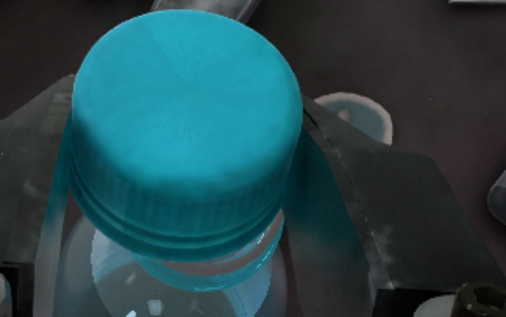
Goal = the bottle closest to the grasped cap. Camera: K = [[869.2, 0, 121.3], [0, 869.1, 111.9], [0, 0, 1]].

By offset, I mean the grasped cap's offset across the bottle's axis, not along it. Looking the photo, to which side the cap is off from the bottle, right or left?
Left
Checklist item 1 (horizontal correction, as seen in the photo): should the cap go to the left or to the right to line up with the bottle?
Right
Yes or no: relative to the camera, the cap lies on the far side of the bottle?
No
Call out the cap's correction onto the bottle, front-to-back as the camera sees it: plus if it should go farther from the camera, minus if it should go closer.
+2.7 mm
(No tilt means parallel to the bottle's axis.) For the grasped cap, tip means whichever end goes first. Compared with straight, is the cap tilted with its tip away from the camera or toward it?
It's tilted with its tip toward the camera.
